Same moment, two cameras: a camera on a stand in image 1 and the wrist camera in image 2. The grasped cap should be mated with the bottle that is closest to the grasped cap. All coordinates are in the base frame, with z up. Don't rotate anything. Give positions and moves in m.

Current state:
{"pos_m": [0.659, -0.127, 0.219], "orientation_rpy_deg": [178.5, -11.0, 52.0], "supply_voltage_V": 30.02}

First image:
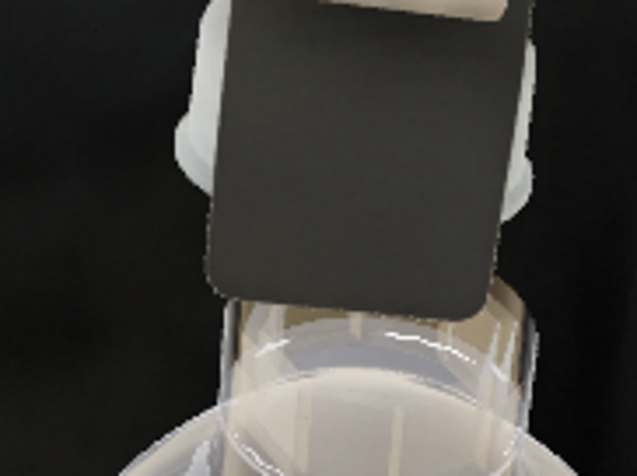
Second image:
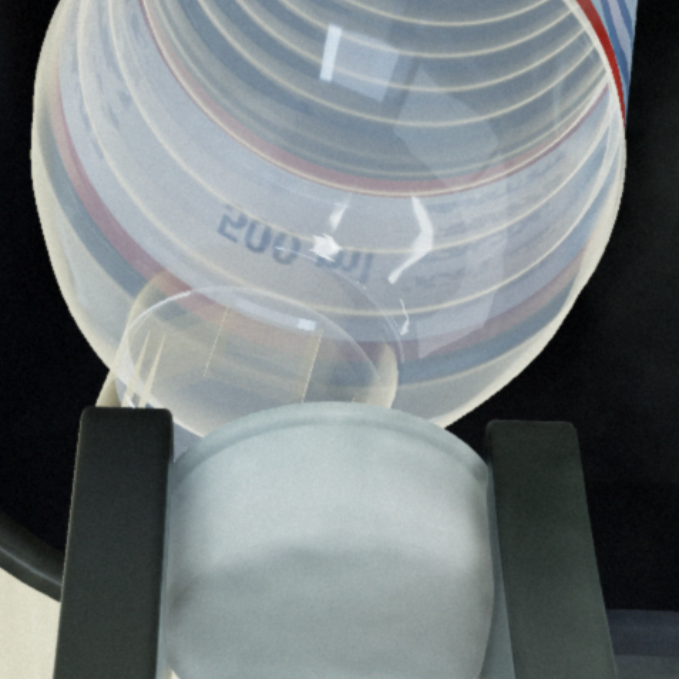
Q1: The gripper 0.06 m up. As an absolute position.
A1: [0.659, -0.127, 0.279]
